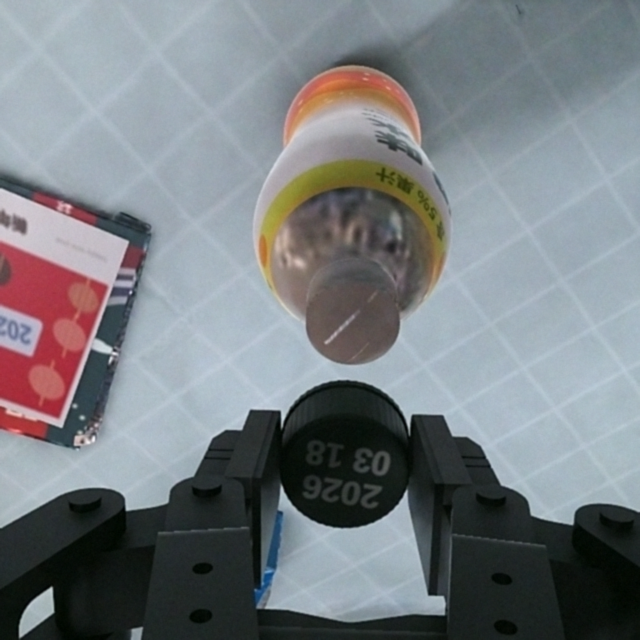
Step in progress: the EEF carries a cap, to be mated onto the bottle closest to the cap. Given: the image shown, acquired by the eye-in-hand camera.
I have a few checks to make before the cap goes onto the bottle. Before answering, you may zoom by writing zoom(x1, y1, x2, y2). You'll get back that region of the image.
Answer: zoom(210, 240, 510, 540)
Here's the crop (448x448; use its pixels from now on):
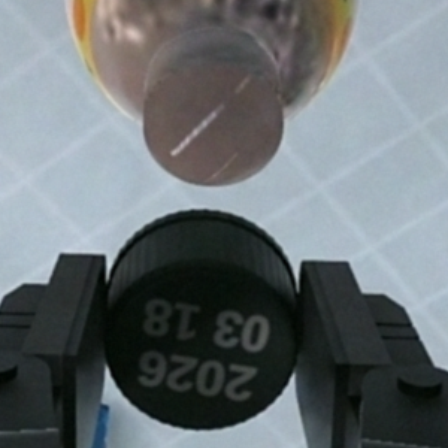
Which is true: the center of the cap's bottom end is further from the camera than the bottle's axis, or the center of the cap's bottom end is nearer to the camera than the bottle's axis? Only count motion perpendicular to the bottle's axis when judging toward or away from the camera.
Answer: Further
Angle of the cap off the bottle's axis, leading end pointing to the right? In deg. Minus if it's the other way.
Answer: 0
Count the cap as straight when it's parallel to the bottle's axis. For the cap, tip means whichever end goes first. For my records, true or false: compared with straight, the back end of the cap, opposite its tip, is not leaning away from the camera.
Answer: True
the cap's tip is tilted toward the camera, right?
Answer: no
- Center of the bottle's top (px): (213, 127)
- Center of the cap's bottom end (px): (201, 295)
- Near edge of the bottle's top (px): (212, 64)
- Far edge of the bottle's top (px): (213, 187)
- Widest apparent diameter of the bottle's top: 142 px
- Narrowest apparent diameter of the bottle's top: 121 px
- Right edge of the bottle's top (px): (284, 127)
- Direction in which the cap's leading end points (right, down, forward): [0.04, -0.32, 0.95]
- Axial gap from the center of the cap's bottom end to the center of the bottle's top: 28 mm
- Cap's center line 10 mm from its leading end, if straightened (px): (201, 337)
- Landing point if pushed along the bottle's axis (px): (201, 198)
